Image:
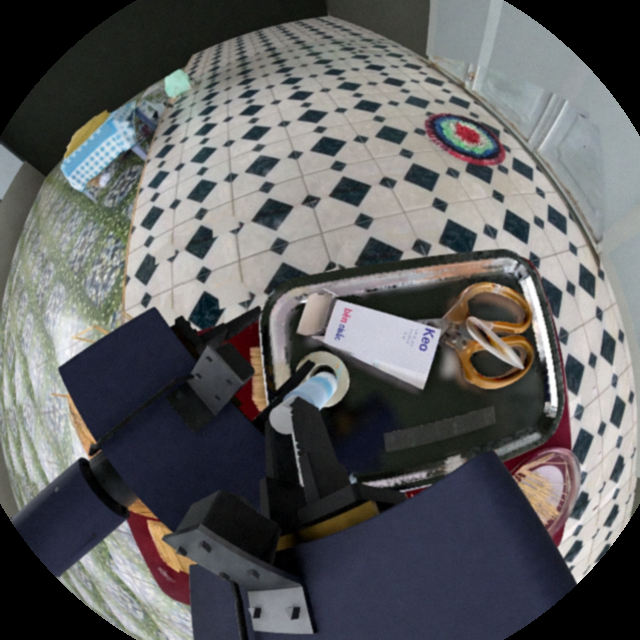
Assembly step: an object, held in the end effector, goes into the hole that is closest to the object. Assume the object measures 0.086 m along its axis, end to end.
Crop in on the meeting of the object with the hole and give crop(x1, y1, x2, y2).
crop(290, 340, 390, 440)
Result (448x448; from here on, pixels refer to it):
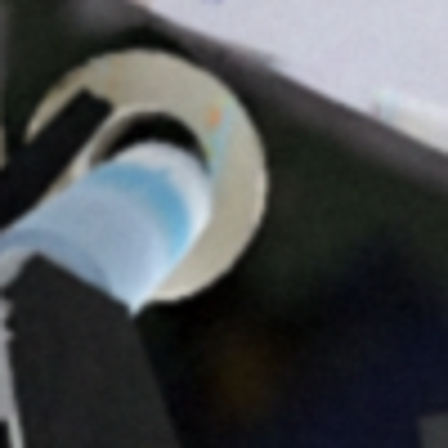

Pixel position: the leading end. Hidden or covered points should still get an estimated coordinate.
(156, 196)

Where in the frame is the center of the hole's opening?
(140, 176)

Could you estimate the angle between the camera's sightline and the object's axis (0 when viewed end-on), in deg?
20.3

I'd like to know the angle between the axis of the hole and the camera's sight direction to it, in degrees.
7.5

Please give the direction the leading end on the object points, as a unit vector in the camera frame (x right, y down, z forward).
[0.27, 0.00, 0.96]

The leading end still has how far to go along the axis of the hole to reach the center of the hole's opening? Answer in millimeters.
Unclear from nearly end-on: about 0 to 19 mm. A look from the side would help.

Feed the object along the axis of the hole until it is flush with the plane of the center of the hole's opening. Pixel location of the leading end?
(160, 195)

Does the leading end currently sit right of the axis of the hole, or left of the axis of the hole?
Right

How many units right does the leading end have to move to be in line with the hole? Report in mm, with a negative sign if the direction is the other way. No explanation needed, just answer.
-3.8

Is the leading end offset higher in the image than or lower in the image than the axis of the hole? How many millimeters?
3.8 mm lower

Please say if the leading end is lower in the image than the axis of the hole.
Yes

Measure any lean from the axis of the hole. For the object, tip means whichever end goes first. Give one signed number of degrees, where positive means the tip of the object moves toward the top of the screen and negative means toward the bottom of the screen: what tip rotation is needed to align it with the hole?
-12.6

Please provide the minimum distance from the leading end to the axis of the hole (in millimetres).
5.4
